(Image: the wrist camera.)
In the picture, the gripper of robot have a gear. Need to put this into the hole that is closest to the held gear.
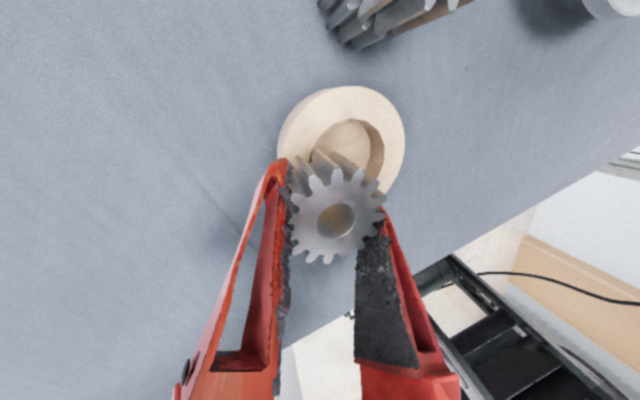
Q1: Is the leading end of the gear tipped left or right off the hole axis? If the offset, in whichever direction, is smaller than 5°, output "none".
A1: none
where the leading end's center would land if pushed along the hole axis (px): [311, 183]
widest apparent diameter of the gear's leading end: 88 px
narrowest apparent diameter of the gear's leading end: 77 px
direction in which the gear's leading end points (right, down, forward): [-0.28, -0.46, 0.84]
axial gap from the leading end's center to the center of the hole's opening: 12.3 mm
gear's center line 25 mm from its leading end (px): [336, 221]
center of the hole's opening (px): [348, 163]
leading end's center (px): [318, 193]
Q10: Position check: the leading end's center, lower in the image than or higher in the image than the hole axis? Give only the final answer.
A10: lower
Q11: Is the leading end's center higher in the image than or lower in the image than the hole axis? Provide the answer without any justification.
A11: lower
